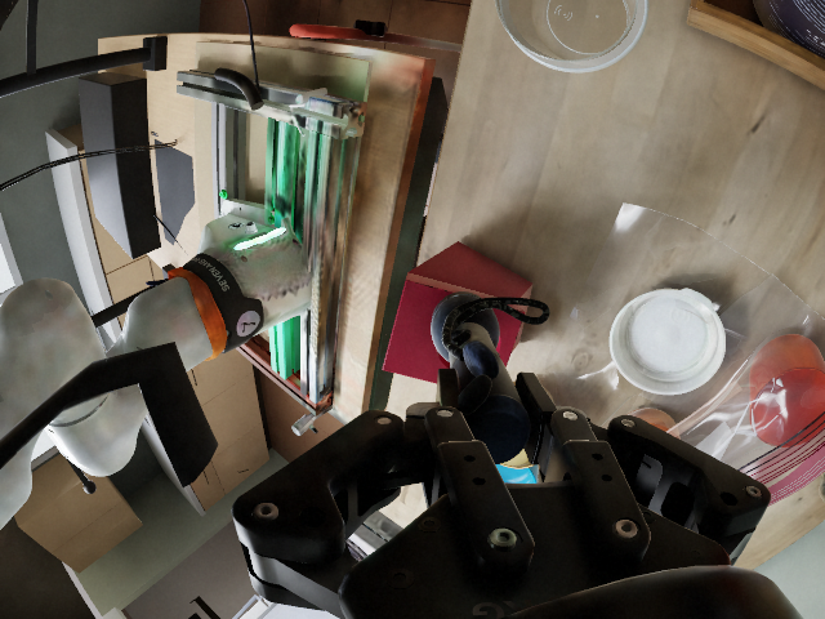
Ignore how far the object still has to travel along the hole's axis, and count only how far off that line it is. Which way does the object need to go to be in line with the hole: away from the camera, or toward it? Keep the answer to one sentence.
It needs to go away from the camera.
